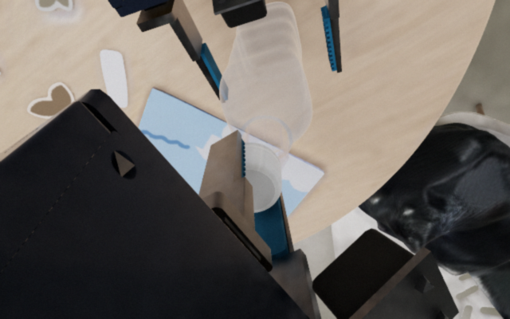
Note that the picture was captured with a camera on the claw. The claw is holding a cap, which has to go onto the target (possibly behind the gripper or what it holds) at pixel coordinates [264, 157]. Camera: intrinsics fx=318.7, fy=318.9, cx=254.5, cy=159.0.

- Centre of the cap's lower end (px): (251, 165)
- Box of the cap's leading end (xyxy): [222, 141, 279, 188]
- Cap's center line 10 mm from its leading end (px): (250, 176)
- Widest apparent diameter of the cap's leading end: 58 px
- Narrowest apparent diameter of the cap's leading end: 47 px
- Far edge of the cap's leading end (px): (249, 188)
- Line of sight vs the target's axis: 38.5°
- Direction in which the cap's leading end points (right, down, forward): [0.05, -0.55, 0.83]
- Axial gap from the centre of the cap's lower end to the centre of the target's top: 4 mm
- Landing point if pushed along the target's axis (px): (251, 160)
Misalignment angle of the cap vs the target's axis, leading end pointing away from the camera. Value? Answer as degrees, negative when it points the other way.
5.1
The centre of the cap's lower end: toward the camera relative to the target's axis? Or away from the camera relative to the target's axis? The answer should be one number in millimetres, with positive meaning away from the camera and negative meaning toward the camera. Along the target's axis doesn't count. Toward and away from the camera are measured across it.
3
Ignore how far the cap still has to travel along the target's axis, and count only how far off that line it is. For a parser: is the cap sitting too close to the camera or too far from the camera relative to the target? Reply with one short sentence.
It is too far from the camera.
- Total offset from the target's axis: 7 mm
